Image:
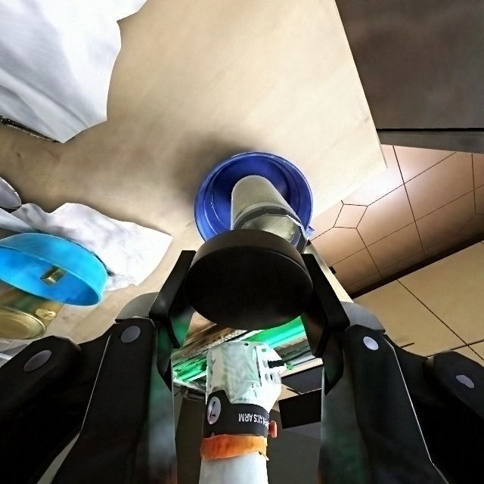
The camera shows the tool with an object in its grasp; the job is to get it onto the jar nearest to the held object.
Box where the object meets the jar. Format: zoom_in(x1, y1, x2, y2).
zoom_in(110, 130, 350, 370)
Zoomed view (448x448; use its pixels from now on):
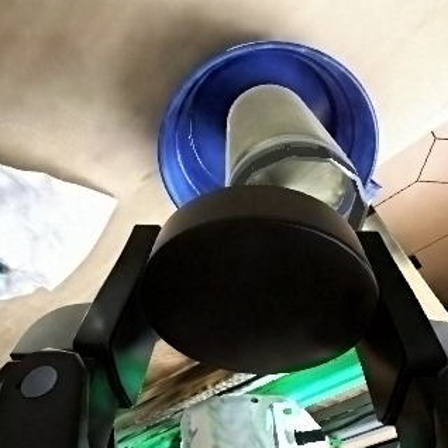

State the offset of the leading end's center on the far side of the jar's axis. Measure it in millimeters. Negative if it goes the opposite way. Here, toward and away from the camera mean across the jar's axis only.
-5.9

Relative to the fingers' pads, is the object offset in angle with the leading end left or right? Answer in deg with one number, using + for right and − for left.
0

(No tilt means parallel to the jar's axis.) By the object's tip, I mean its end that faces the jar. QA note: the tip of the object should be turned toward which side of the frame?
Left

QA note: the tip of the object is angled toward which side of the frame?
Right
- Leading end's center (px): (257, 271)
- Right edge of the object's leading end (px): (363, 257)
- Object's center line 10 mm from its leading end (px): (257, 302)
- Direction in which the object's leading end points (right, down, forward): [0.02, -0.55, 0.84]
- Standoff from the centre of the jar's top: 26.3 mm
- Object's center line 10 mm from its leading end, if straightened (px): (259, 302)
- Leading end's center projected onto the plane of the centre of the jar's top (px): (252, 213)
